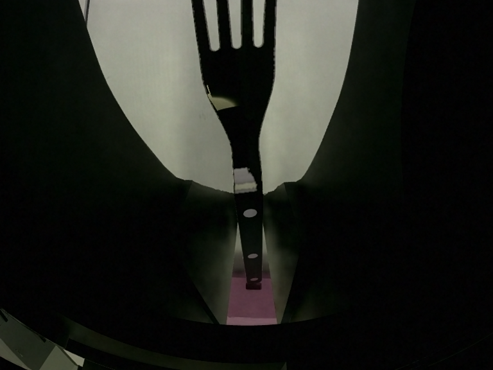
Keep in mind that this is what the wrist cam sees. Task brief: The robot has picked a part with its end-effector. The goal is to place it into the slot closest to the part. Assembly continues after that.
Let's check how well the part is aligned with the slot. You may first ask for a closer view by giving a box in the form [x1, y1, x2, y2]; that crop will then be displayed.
[190, 220, 290, 320]
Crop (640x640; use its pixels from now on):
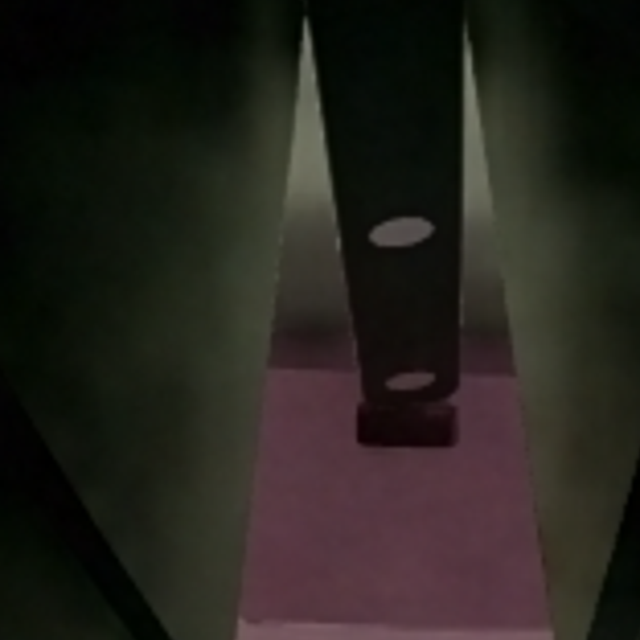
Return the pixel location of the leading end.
(409, 390)
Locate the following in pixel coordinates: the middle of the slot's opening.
(407, 424)
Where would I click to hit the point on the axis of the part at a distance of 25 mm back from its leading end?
(405, 326)
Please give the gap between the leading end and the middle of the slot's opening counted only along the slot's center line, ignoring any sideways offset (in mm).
12
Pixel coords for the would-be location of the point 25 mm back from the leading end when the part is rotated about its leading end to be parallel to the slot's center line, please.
(420, 309)
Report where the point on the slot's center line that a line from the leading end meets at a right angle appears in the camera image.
(412, 391)
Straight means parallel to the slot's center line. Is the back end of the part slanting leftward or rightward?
It slants leftward.
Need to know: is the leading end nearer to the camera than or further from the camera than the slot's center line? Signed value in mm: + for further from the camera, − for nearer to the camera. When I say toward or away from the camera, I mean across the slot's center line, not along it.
0
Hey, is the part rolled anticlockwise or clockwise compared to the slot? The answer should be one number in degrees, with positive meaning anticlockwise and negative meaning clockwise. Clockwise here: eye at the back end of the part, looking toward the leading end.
9
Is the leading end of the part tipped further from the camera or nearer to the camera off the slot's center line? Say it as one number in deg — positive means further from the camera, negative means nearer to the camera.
6
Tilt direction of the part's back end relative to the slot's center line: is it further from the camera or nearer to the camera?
Nearer
